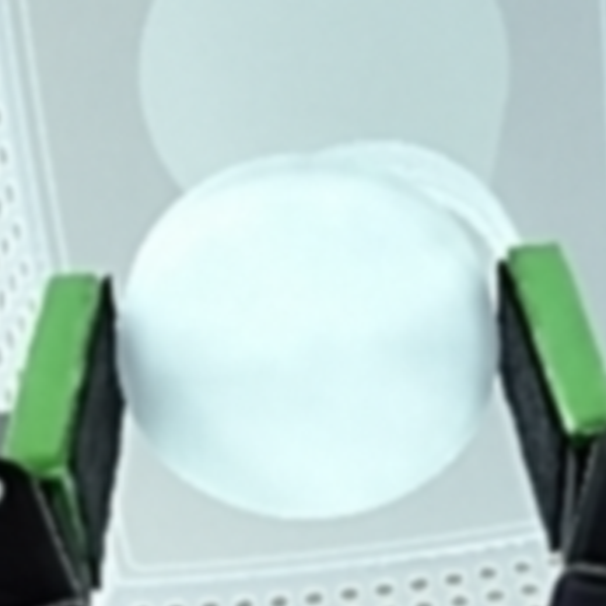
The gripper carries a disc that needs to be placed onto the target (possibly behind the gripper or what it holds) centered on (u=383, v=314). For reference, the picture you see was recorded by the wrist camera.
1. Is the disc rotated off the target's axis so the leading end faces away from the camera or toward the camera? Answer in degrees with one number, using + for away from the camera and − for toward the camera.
0

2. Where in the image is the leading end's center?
(306, 323)

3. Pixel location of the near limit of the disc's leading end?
(277, 152)

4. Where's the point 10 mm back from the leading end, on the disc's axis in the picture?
(308, 353)

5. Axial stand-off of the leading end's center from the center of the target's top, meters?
0.0011 m

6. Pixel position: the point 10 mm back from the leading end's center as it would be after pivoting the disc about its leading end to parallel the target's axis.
(309, 354)

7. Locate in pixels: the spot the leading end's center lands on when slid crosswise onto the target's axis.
(384, 317)

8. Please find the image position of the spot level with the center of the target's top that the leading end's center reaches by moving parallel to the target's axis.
(306, 319)
